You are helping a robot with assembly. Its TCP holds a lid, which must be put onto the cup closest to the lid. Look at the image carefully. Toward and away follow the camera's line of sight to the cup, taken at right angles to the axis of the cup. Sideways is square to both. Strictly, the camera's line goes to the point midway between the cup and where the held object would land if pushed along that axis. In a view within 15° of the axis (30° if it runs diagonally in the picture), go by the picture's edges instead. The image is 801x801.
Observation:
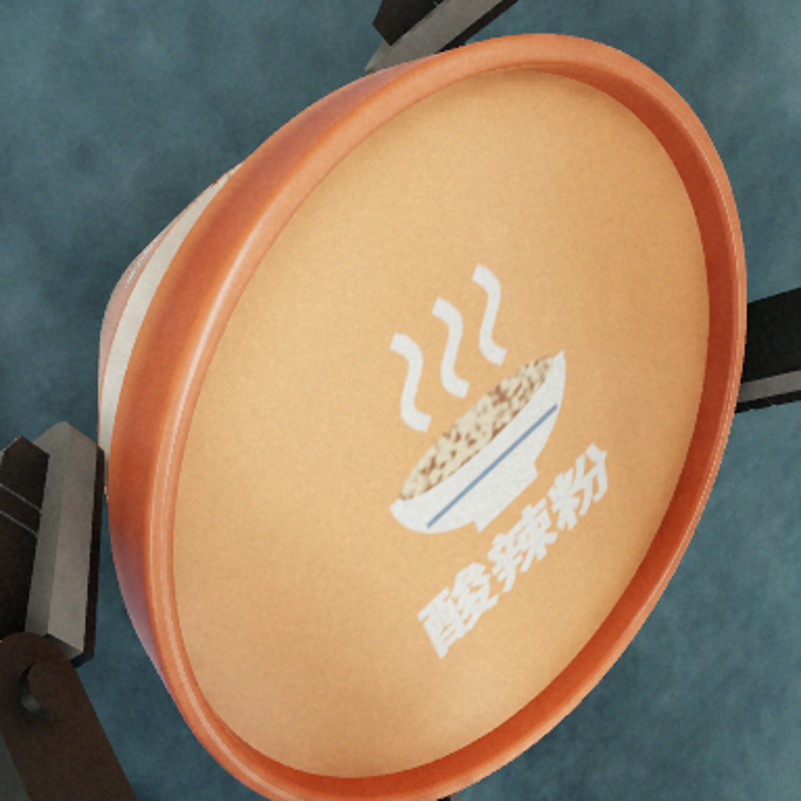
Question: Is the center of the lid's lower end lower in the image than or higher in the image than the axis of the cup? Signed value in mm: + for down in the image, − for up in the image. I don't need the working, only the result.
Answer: -0.6

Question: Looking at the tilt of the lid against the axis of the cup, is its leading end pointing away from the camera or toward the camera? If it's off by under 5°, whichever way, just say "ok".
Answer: Toward
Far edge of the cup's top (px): (600, 516)
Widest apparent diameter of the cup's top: 587 px
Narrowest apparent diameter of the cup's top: 515 px
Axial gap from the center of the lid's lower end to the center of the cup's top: 15.1 mm
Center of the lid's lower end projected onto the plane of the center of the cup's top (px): (395, 420)
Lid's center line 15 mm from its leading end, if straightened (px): (492, 463)
